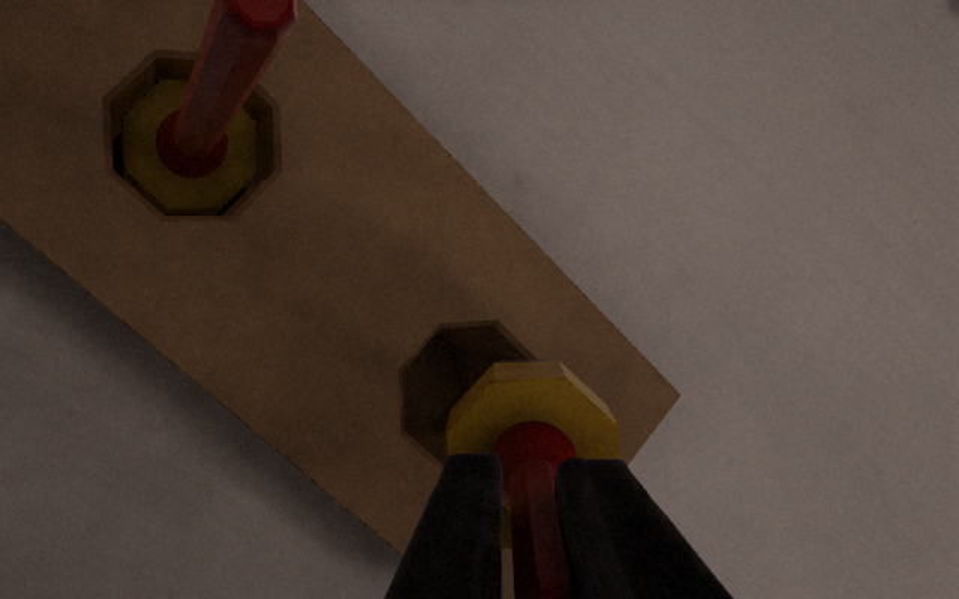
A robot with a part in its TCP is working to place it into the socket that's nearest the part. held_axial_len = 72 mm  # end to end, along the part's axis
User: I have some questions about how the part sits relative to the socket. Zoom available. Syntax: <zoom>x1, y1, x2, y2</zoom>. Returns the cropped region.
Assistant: <zoom>280, 39, 840, 599</zoom>
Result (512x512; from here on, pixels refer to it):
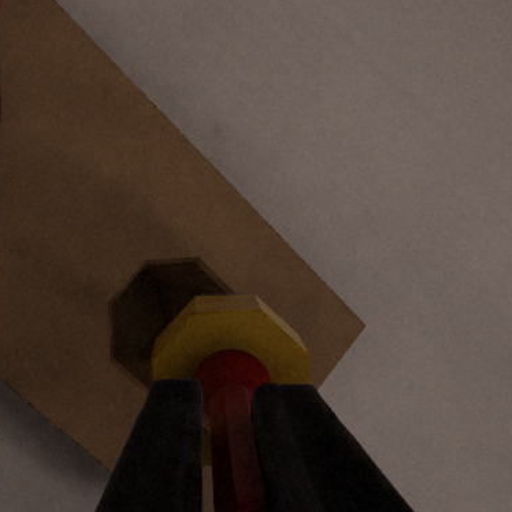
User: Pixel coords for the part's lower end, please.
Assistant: x=223, y=339
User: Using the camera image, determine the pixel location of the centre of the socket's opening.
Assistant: x=174, y=326
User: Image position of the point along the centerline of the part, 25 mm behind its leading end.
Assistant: x=229, y=379
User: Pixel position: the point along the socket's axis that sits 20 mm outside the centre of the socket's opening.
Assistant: x=217, y=341
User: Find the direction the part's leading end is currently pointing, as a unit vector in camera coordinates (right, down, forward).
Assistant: [0.02, -0.10, 1.00]
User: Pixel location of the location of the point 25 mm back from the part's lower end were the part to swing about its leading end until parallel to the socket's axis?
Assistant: x=297, y=363
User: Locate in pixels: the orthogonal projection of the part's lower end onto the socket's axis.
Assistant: x=214, y=340
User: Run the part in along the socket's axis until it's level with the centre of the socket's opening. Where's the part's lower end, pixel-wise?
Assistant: x=183, y=325
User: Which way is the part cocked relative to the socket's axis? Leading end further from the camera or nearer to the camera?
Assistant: Further
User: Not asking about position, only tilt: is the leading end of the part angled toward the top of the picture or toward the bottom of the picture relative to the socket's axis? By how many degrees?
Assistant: Up, 11.6 degrees
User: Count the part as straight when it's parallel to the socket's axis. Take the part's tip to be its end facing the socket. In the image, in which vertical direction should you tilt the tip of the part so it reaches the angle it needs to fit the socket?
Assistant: Down
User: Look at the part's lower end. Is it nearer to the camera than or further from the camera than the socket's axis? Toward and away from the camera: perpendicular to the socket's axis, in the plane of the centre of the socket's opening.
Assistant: Further
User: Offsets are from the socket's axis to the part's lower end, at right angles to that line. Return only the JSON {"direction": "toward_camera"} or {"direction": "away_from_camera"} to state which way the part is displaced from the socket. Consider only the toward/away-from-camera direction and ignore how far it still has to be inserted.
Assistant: {"direction": "away_from_camera"}
